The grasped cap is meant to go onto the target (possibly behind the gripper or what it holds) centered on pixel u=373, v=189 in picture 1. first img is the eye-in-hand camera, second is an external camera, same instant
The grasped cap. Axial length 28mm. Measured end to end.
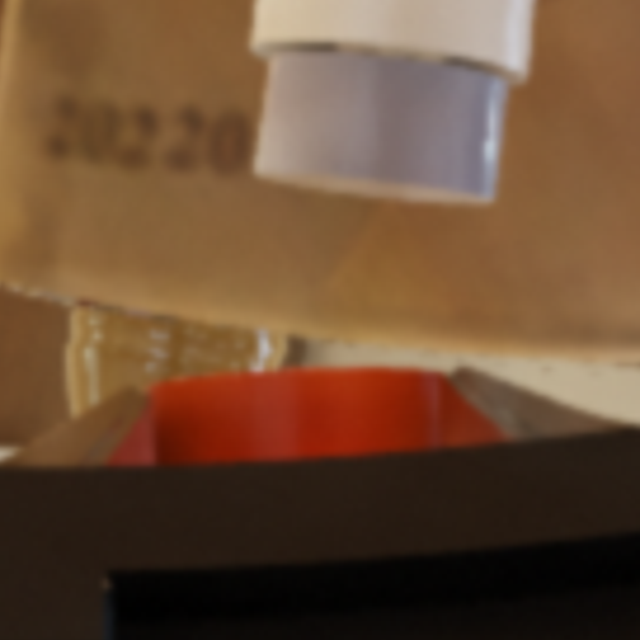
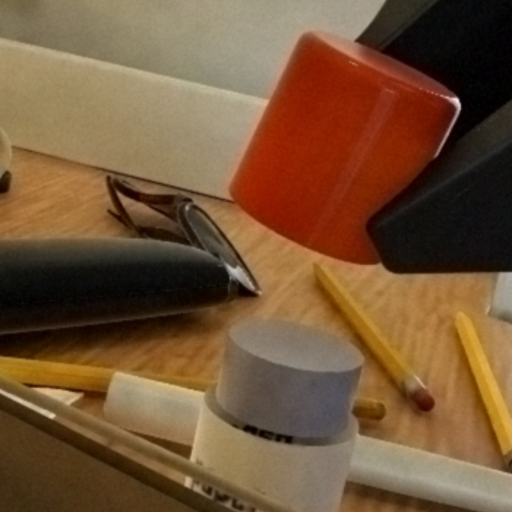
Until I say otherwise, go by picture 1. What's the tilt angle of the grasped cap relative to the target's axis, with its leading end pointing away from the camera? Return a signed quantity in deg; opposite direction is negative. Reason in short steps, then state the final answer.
If it were straight, the grasped cap would be seen about 92° from end-on
It's seen about 84° from end-on
Its tail end leans 92 - 84 = 8° closer to the camera, so its leading end points farther from the camera
Answer: 8
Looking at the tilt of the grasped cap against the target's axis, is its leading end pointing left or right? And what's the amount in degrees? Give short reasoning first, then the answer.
Leading end at (296, 384)
10 mm back along its center line: (300, 492)
If it were straight, that would be at (280, 491)
The difference has a component of 20.1 px right
At about 11.45 px/mm, that's 20.1 / 11.45 = 1.8 mm
Its tail end leans asin(1.8 / 10) = 10° that way, so its leading end points left
Answer: 10° left
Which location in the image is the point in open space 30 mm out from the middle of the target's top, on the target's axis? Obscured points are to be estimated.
(327, 510)
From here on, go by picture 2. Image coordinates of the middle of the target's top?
(296, 344)
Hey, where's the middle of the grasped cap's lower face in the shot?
(305, 223)
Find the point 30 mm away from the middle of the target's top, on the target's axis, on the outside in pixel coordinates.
(336, 161)
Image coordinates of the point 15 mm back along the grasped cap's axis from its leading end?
(346, 137)
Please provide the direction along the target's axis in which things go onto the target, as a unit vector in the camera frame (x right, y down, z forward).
[-0.19, 0.94, 0.28]
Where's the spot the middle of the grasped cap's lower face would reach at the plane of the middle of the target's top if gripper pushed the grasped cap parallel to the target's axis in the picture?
(281, 333)
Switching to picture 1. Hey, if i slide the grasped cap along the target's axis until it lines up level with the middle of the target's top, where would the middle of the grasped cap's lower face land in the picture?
(325, 183)
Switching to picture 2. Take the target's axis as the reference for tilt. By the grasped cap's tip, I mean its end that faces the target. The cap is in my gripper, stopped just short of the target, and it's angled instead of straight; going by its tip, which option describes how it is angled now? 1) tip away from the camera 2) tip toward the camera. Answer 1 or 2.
1
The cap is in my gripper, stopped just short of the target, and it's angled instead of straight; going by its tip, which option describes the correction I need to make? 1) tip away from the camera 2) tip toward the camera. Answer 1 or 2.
2
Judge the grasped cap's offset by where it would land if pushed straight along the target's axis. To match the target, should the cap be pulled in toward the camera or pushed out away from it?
Pulled in
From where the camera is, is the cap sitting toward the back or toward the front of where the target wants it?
back
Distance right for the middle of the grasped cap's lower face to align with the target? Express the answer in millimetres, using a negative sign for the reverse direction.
2.6
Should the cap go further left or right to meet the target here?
right
